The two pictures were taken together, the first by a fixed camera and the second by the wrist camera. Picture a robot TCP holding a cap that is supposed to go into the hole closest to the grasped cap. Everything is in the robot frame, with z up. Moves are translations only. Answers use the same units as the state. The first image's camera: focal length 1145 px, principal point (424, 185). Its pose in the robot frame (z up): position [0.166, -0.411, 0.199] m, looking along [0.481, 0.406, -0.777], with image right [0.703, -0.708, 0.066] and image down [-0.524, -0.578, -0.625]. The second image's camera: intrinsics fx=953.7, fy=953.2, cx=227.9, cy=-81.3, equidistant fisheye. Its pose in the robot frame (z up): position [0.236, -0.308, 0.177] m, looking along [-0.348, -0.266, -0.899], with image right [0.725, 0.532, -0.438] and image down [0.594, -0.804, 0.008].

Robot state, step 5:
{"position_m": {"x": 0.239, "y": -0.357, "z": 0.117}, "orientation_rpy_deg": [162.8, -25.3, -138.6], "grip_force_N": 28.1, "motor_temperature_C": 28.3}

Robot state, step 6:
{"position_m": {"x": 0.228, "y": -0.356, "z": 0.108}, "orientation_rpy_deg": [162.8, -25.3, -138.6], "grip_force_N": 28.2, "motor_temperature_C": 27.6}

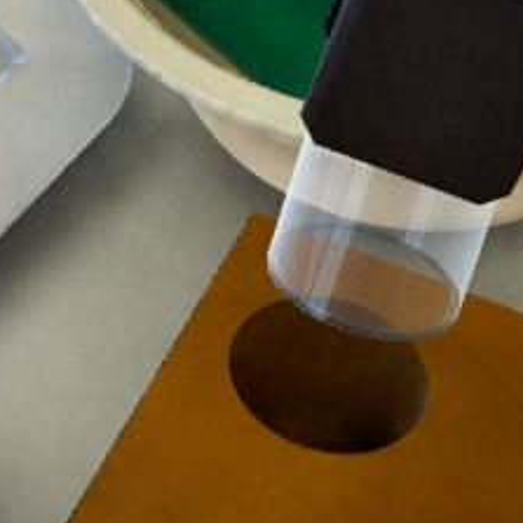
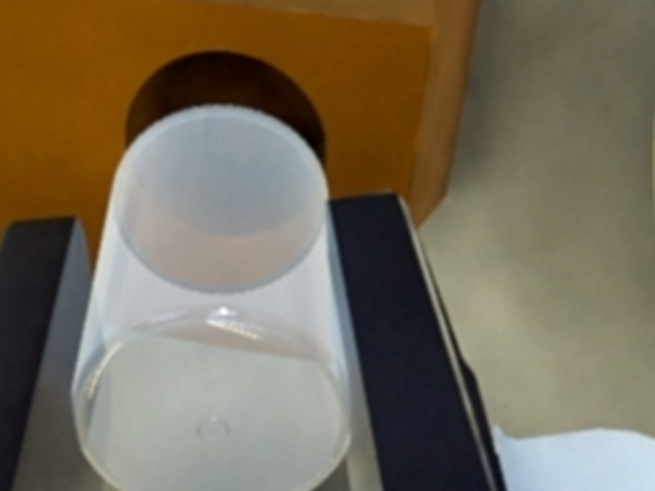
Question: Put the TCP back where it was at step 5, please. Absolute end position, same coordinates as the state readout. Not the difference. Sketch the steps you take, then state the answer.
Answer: Now at {"x": 0.228, "y": -0.356, "z": 0.108}
Move by {"x": 0.011, "y": -0.001, "z": 0.009}
x: 0.228 + 0.011 = 0.239
y: -0.356 - 0.001 = -0.357
z: 0.108 + 0.009 = 0.117
=> {"x": 0.239, "y": -0.357, "z": 0.117}

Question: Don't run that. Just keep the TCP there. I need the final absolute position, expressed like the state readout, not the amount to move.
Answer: {"x": 0.228, "y": -0.356, "z": 0.108}
